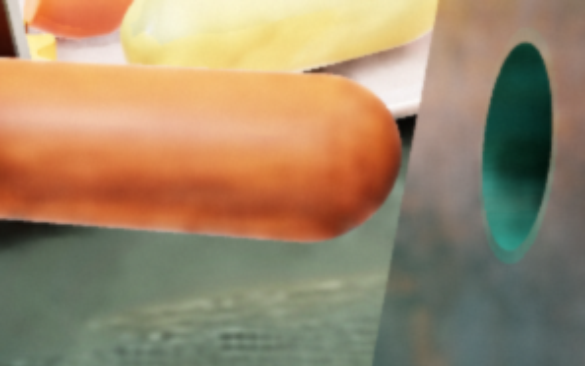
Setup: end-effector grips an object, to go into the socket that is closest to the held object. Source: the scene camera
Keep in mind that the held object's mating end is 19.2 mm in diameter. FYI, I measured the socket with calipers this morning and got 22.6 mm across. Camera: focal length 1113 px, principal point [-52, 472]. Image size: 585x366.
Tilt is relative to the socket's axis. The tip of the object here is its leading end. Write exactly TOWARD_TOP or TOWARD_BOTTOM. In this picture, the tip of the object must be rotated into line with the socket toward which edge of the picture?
TOWARD_TOP

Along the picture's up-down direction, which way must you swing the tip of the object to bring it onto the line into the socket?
Upward

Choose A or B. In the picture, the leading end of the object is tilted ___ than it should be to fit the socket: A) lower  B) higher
A

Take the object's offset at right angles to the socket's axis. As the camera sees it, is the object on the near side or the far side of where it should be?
the far side

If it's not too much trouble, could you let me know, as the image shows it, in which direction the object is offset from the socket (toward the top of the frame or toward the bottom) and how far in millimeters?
Toward the bottom of the frame, 1 mm

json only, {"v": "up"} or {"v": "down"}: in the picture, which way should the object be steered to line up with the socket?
{"v": "up"}

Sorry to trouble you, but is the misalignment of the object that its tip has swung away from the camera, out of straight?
No
